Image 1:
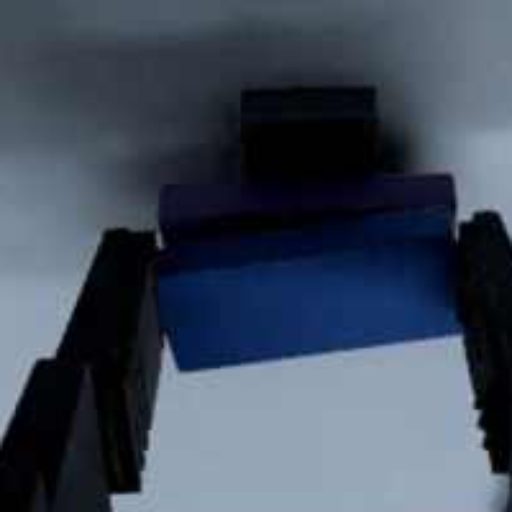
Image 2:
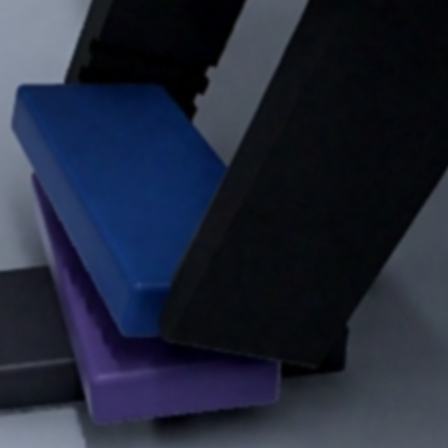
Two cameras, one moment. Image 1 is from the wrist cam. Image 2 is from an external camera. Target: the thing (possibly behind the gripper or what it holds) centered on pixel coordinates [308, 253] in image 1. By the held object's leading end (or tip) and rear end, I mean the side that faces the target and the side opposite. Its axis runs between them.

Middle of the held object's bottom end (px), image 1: [308, 276]
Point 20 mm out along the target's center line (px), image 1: [311, 368]
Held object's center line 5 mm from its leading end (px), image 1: [309, 299]
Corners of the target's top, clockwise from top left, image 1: [153, 215], [460, 204], [452, 288], [170, 297]
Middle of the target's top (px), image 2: [139, 249]
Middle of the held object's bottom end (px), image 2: [138, 219]
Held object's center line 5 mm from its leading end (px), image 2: [147, 182]
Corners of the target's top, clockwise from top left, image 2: [28, 167], [179, 146], [286, 356], [89, 381]
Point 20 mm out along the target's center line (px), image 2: [136, 97]
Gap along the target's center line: 4.2 mm
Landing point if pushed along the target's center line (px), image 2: [139, 249]
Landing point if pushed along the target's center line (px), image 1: [308, 253]

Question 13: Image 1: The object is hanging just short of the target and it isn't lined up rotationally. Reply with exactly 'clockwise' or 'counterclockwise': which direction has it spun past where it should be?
counterclockwise

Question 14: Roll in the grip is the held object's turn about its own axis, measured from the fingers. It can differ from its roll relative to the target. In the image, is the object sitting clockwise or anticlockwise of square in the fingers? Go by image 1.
anticlockwise

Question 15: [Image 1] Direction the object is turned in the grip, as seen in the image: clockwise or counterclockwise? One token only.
counterclockwise

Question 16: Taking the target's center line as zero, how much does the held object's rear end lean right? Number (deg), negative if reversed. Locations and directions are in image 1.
0.3

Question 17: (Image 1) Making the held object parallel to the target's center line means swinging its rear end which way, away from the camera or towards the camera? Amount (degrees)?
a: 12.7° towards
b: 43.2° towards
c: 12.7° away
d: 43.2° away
c

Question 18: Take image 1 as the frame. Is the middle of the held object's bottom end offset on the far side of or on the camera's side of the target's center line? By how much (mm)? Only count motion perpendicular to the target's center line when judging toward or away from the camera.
0.1 mm to the far side
